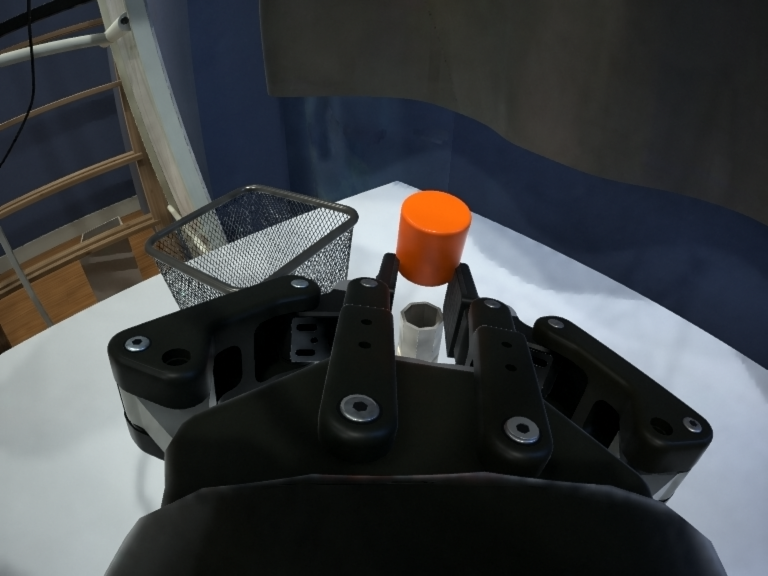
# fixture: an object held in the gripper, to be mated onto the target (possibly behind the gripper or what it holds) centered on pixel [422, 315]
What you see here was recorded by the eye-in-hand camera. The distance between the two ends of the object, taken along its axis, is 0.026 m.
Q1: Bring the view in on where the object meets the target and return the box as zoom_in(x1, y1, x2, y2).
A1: zoom_in(300, 130, 550, 380)
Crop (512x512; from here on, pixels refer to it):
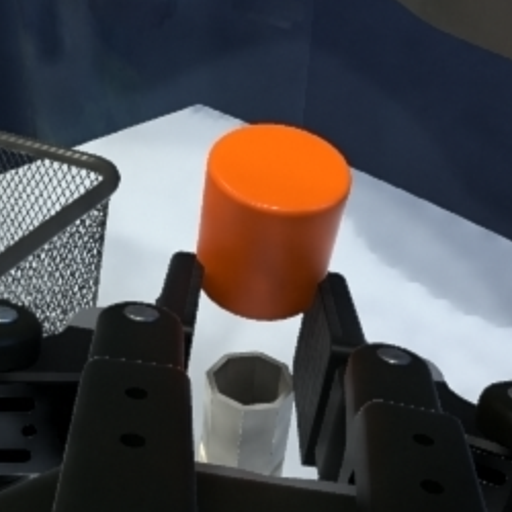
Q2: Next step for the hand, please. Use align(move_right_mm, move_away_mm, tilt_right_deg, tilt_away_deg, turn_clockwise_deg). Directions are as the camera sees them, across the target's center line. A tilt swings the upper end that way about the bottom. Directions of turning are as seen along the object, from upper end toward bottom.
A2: align(0.5, 1.6, -4, 11, 0)
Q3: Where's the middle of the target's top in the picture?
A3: (251,379)
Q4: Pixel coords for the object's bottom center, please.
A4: (258,275)
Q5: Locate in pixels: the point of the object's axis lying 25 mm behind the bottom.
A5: (279,170)
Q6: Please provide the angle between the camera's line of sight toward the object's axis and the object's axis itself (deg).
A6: 45.6 deg
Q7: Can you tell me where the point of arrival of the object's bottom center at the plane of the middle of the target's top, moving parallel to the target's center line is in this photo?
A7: (248,384)
